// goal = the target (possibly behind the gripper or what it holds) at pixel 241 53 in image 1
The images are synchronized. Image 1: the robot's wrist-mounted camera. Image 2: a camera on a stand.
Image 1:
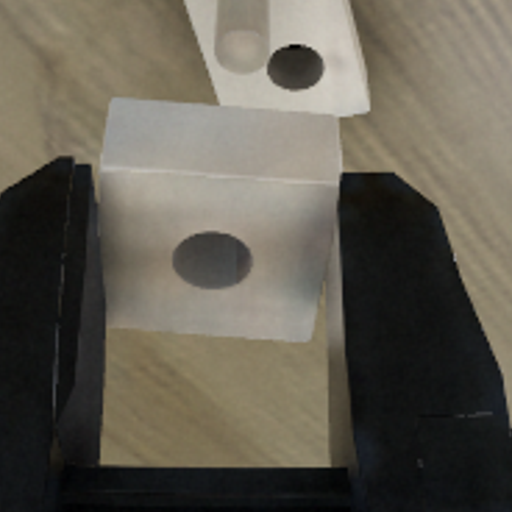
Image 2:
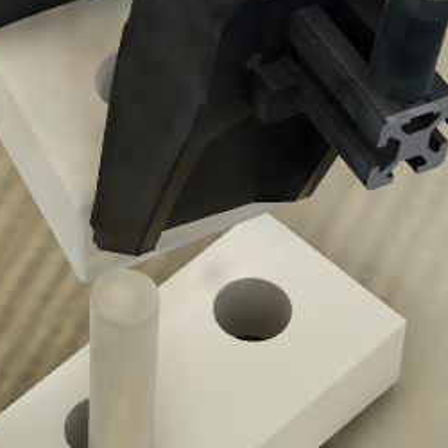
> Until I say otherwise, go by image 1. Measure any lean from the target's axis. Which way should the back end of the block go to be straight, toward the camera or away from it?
Away from the camera, by 1.9°.
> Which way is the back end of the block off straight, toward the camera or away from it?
Toward the camera, by 1.9°.
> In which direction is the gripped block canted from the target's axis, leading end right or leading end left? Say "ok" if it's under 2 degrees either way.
ok
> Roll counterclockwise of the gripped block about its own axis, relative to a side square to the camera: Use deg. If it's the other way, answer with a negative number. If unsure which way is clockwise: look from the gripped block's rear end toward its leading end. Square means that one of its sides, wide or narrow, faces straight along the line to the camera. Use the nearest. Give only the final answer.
-3.2
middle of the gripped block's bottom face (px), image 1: [215, 187]
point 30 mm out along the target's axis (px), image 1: [238, 178]
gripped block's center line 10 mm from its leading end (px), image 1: [214, 236]
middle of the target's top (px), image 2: [124, 295]
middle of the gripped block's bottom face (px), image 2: [139, 157]
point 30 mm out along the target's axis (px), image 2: [129, 150]
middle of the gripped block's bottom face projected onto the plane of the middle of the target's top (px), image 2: [134, 312]
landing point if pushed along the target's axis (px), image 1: [222, 51]
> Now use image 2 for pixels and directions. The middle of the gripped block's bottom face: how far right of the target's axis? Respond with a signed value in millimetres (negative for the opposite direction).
+1.4
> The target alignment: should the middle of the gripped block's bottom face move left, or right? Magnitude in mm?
1.4 mm left
